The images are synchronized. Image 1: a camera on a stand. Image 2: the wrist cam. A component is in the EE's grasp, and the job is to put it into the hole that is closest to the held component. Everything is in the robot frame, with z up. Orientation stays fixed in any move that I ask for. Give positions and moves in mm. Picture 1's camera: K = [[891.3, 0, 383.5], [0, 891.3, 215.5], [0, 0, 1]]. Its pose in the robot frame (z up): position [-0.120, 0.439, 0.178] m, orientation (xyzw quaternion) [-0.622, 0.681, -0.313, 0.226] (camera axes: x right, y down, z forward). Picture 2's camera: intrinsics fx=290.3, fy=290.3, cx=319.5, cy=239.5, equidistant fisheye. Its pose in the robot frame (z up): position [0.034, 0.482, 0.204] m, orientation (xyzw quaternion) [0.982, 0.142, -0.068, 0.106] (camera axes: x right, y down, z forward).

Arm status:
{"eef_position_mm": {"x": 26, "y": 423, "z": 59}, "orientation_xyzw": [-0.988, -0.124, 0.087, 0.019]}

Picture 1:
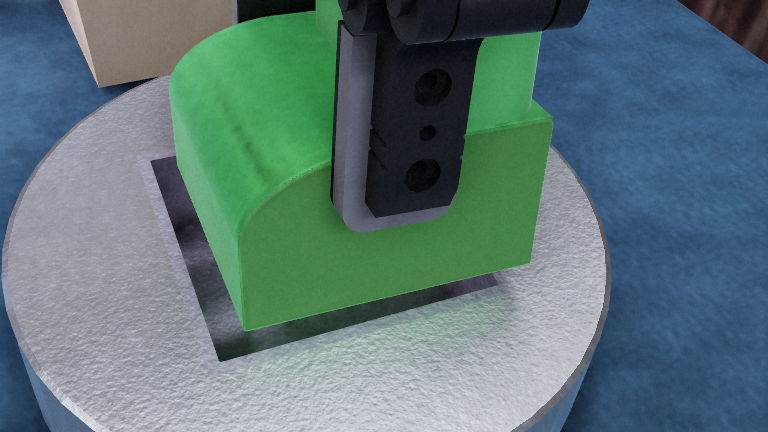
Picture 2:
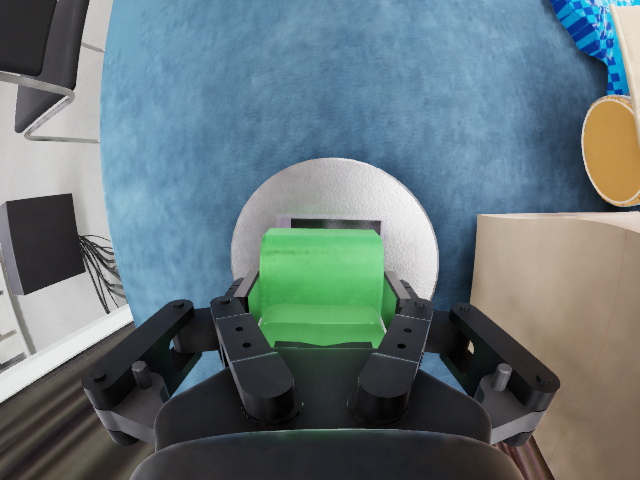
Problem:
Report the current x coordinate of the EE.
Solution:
26
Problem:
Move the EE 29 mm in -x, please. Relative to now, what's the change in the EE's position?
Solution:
{"x": -29, "y": 0, "z": 0}
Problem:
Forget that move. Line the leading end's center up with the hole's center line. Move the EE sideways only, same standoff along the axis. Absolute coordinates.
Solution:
{"x": 30, "y": 429, "z": 59}
